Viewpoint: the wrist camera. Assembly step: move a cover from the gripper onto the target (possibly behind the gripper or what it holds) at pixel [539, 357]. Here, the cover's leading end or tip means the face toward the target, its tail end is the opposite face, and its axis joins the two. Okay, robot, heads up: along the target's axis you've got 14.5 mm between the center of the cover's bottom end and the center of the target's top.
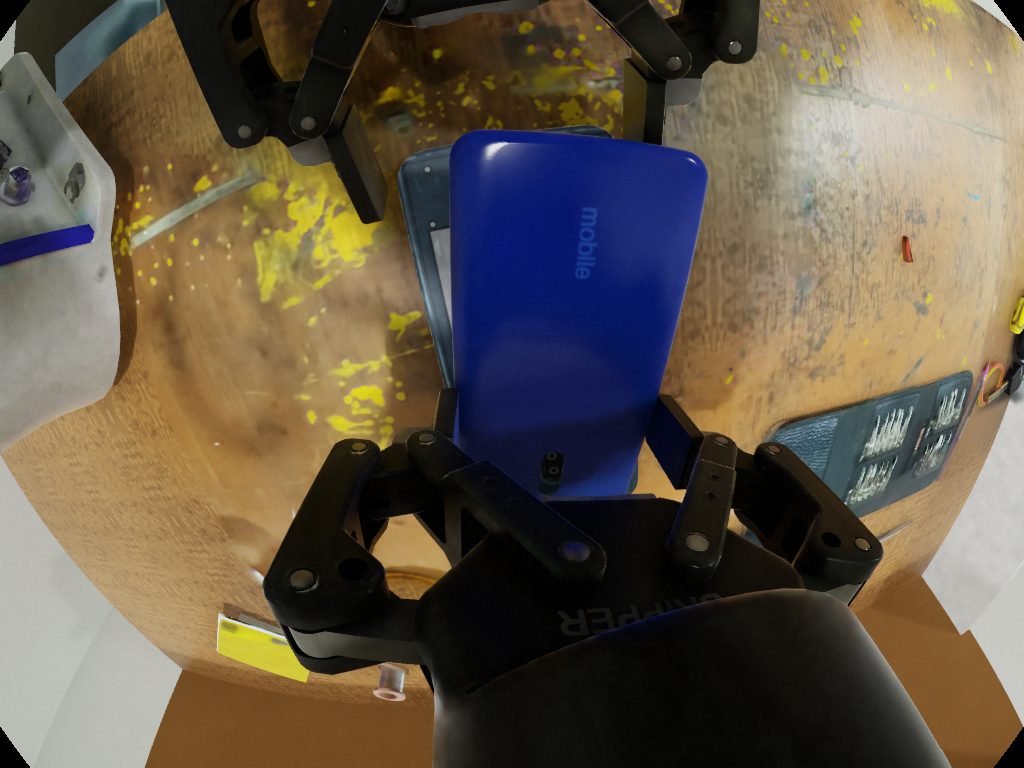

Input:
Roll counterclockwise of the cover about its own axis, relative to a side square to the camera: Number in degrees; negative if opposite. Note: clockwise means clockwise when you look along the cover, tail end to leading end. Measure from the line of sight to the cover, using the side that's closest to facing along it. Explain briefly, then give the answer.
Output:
Across its leading end, its midline runs from x=453, y=374 to x=661, y=377
Square to the camera, that would run from x=460, y=401 to x=664, y=350
So it's rolled about 18° clockwise
Final answer: -18

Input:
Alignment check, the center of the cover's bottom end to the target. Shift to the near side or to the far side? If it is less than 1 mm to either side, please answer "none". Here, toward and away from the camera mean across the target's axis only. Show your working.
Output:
Leading end at x=562, y=376, target at x=539, y=357
Gap along the axis ≈ 14.5 mm
Pushed straight on, it lands at x=557, y=359
Its miss has a component of 6.8 px to the far side
Scale that way ≈ 2.3 px/mm
Offset = 6.8 / 2.3 = 3.0 mm
Final answer: Near side

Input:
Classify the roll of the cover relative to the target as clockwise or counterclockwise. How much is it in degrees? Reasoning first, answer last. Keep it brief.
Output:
Across its leading end, its midline runs from x=453, y=374 to x=661, y=377
Matched to the target, that would run from x=456, y=392 to x=664, y=360
So it's rolled about 11° clockwise
Final answer: Clockwise, 11°

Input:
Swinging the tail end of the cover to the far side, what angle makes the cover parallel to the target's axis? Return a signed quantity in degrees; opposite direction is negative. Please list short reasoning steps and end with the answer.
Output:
If it were straight, the cover would be seen about 28° from end-on
It's seen about 36° from end-on
Its tail end leans 36 - 28 = 8° to the far side, so its leading end points to the near side
Final answer: -8
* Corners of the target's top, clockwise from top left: x=389, y=157, x=617, y=121, x=638, y=498, x=482, y=521
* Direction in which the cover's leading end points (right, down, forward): [-0.04, -0.58, 0.81]
